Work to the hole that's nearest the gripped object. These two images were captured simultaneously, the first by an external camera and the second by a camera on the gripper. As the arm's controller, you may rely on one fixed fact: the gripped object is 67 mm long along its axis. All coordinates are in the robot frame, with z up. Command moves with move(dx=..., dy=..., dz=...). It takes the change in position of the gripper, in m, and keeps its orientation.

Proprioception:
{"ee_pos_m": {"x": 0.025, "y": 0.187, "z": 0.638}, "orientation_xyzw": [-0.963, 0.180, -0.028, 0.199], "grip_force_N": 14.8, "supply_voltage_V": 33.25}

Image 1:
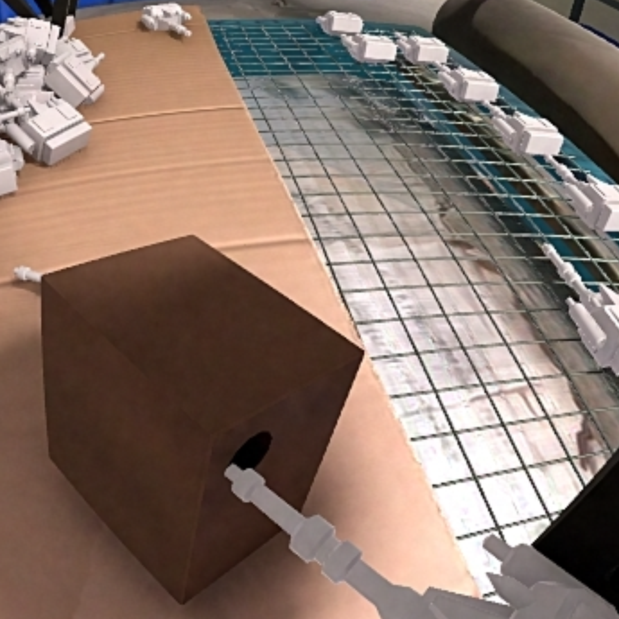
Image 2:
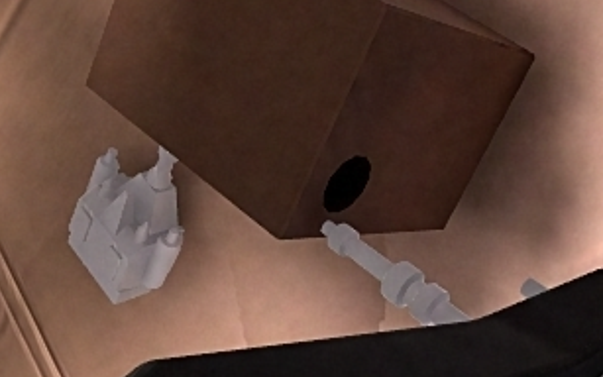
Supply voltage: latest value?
33.25 V
